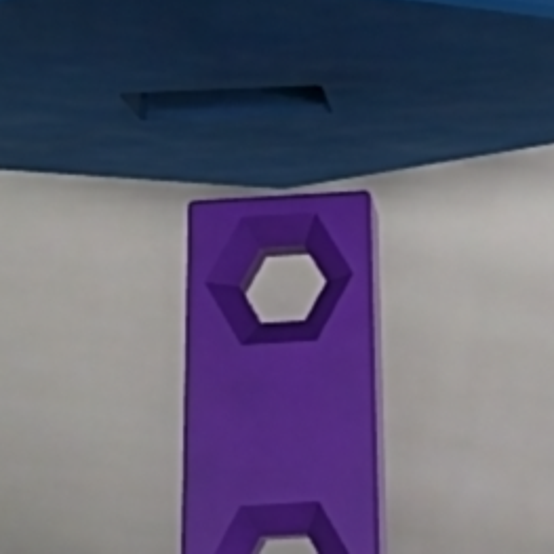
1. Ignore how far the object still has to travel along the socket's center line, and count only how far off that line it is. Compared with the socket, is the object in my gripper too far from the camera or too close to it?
It's too close to the camera.
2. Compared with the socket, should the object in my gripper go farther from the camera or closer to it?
It should go farther from the camera.
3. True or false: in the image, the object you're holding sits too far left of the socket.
False
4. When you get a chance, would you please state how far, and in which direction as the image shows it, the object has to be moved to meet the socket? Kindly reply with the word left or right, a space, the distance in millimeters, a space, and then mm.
left 3.9 mm
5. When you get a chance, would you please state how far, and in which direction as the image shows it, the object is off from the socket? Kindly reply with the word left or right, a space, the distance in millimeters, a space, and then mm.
right 3.9 mm
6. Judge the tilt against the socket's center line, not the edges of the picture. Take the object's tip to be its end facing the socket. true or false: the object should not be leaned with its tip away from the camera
true
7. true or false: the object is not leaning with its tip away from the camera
false
